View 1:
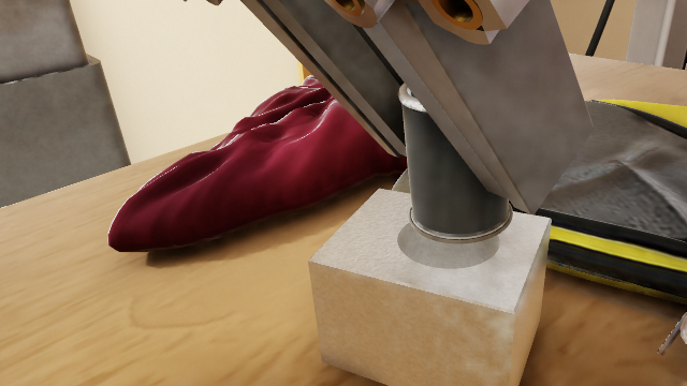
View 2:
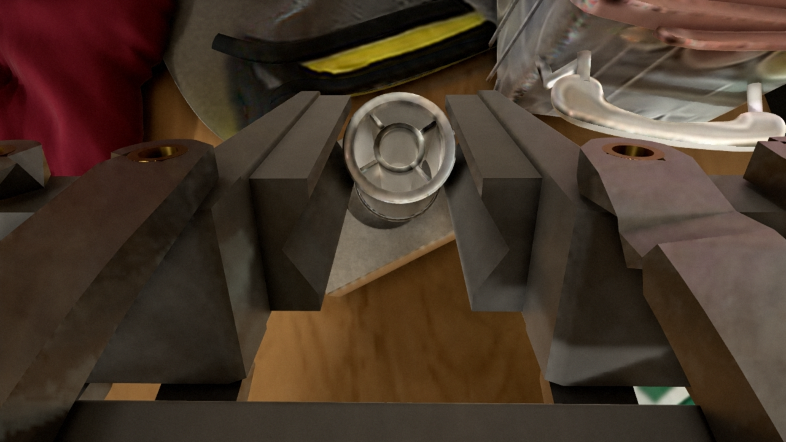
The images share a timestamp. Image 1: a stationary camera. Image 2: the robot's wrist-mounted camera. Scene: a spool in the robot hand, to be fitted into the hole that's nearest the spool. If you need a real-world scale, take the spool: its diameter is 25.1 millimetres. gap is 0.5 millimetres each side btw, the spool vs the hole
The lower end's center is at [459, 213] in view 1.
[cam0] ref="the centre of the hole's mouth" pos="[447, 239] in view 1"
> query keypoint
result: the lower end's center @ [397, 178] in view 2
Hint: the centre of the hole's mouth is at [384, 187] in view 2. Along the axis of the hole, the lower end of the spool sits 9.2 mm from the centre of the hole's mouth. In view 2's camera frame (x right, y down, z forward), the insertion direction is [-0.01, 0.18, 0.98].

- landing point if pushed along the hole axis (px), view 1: [459, 244]

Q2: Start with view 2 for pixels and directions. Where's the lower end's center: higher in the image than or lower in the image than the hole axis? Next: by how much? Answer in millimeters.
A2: 0.2 mm higher
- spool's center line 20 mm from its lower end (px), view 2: [398, 161]
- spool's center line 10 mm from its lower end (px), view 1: [458, 178]
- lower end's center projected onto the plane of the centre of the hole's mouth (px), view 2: [397, 186]
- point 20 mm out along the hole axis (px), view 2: [383, 167]

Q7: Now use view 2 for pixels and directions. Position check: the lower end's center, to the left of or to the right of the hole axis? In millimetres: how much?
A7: 3.9 mm right

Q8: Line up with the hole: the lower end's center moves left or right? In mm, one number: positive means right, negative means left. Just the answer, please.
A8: -3.9

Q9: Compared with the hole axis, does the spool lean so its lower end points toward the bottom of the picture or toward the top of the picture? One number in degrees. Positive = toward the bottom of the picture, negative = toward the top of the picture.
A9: -4.3

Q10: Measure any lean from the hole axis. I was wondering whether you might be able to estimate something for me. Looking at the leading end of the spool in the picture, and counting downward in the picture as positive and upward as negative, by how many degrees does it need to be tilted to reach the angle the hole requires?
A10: +4.3°
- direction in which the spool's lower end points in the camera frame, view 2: [0.00, 0.11, 0.99]
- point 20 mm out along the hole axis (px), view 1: [448, 170]
